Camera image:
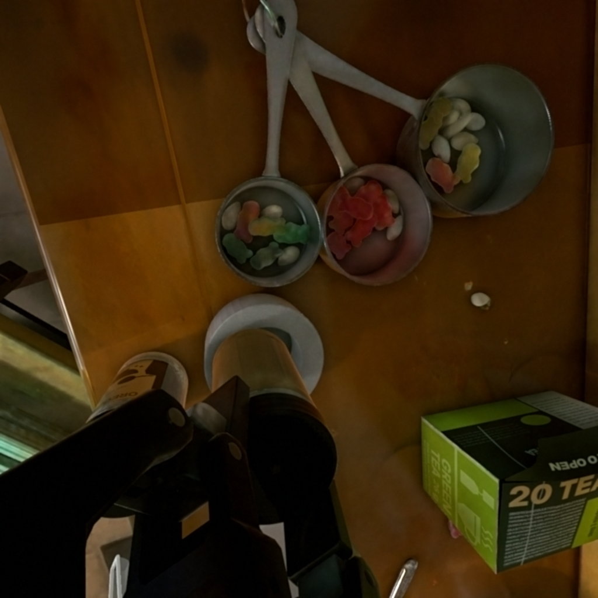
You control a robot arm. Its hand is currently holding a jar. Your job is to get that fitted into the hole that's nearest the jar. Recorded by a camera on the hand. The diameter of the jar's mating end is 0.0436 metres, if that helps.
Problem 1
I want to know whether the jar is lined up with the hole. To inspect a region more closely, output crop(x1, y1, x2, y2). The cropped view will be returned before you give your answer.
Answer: crop(110, 250, 360, 500)
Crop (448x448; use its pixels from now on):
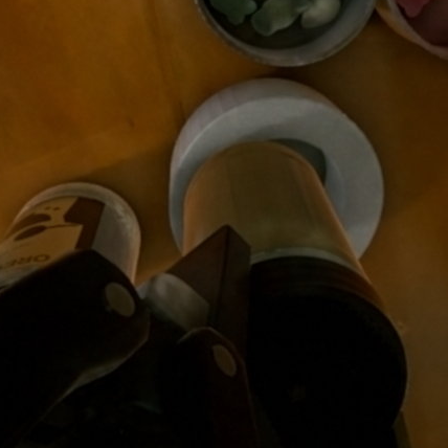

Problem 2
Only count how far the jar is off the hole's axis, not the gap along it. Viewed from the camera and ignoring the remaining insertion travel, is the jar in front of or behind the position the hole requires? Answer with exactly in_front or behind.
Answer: in_front

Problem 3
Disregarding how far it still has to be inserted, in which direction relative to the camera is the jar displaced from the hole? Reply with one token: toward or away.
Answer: toward

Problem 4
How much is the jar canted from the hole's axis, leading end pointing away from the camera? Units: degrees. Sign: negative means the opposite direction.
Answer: -2

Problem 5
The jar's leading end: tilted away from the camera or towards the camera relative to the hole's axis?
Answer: Towards

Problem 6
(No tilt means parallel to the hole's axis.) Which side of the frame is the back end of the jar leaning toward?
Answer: Left

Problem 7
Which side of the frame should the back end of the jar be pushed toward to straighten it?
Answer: Right
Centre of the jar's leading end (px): (254, 203)
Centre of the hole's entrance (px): (280, 202)
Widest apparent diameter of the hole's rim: 136 px
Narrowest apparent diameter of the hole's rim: 124 px
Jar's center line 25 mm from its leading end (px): (262, 239)
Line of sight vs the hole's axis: 23°
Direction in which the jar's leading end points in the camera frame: [-0.21, -0.23, 0.95]
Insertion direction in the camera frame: [-0.24, -0.19, 0.95]

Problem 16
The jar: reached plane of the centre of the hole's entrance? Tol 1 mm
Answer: No
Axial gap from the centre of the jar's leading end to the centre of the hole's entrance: 4.8 mm
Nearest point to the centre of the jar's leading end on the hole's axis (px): (283, 208)
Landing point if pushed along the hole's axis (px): (253, 198)
